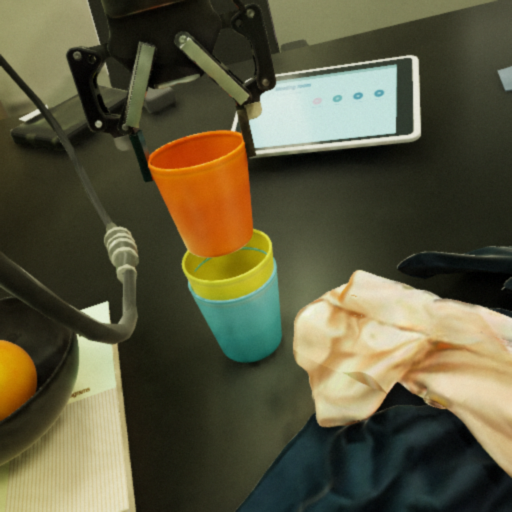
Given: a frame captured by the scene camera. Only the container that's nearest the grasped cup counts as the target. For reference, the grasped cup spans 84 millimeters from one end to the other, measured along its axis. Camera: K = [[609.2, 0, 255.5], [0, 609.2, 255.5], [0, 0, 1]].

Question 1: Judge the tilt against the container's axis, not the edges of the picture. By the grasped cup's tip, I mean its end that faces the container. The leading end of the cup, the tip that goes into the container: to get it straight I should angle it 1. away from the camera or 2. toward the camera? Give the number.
1
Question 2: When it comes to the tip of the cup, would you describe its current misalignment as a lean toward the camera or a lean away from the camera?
Toward
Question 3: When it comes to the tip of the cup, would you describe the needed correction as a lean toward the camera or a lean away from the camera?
Away
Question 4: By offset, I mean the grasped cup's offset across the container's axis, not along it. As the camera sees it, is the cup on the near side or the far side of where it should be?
the far side
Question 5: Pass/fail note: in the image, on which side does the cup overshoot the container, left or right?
Left
